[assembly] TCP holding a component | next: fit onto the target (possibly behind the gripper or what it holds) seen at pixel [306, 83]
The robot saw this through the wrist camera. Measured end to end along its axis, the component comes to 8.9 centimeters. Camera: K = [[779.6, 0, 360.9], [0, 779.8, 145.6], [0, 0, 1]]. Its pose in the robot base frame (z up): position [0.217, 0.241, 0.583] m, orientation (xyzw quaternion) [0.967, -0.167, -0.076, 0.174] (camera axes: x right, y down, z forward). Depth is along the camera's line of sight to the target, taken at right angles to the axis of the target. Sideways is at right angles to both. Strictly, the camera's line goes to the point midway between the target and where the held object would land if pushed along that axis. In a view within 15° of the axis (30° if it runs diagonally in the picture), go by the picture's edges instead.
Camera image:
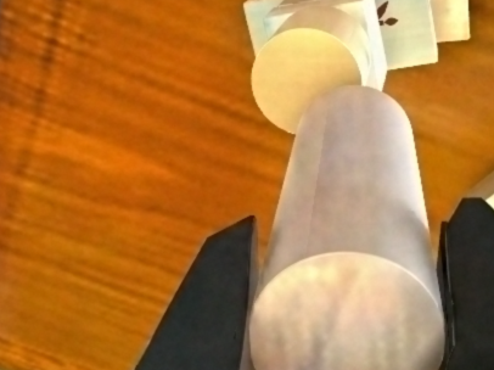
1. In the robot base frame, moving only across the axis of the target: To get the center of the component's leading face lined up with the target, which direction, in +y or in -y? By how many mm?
+y, 16.2 mm
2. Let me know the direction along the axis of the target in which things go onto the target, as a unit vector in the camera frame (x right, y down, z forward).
[0.09, -0.36, 0.93]
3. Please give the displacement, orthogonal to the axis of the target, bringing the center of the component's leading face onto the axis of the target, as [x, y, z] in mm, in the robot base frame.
[-8.2, 16.2, 0.0]
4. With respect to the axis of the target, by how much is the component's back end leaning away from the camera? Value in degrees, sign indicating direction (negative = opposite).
-3
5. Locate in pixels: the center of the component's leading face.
x=354, y=140
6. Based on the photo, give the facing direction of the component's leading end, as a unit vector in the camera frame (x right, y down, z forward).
[0.01, -0.35, 0.94]
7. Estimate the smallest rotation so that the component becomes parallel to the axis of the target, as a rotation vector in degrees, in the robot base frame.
[-1, -5, 0]
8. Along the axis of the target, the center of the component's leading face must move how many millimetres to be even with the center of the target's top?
8.1 mm
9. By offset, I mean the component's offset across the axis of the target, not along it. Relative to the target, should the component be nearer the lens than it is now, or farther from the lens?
Nearer
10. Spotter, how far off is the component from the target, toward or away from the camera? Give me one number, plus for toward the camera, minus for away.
-6.7 mm
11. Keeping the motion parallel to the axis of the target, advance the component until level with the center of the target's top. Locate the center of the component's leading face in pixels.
x=357, y=129
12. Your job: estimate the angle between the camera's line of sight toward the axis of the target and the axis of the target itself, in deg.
19 degrees
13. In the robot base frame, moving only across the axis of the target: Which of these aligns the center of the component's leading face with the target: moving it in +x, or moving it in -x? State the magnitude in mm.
-x, 8.2 mm
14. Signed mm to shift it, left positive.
16.9 mm
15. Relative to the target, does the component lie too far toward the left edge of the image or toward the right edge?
It lies too far toward the right edge.
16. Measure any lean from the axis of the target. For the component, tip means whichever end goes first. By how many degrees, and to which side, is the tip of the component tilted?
4° to the left
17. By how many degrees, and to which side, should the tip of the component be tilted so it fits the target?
4° to the right
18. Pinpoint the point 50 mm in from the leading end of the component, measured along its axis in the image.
x=351, y=227
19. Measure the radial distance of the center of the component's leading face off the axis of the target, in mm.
18.2 mm
